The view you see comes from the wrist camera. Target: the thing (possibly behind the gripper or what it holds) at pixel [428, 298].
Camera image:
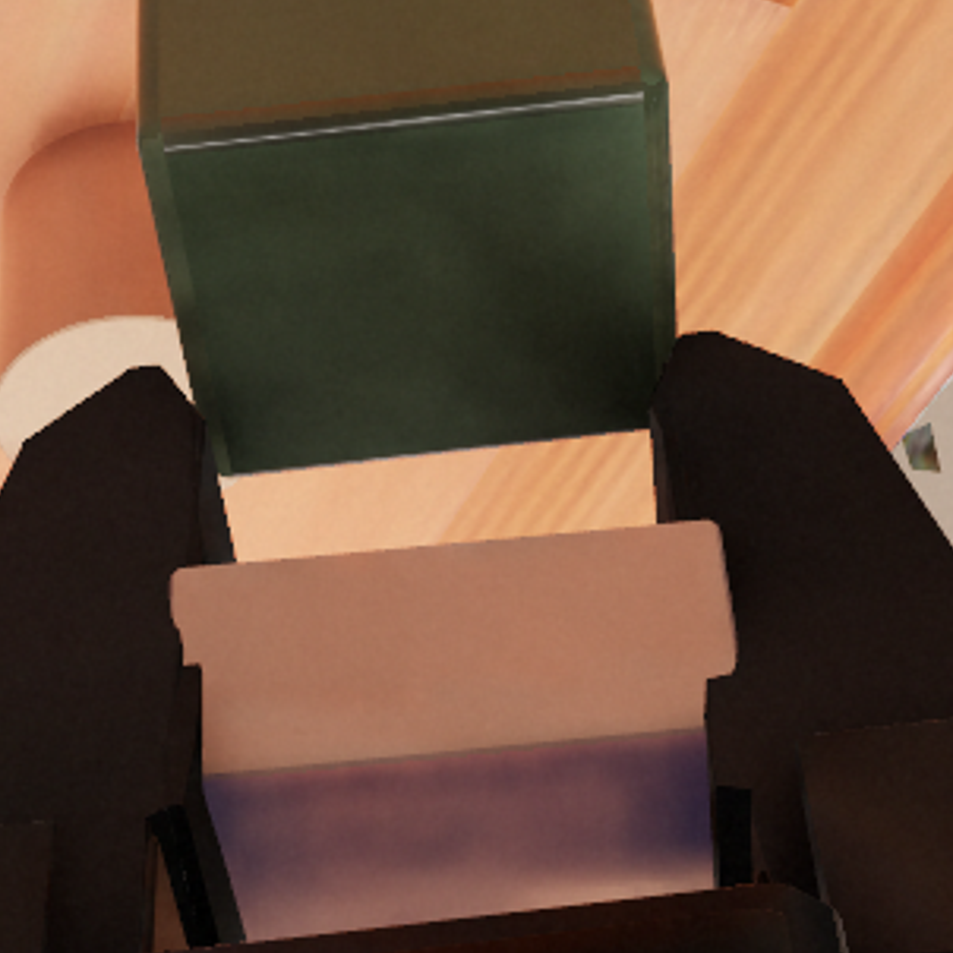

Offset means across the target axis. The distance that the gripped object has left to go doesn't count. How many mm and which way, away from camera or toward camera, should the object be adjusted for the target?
14.2 mm toward the camera.

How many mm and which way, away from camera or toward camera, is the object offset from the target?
14.2 mm away from the camera.
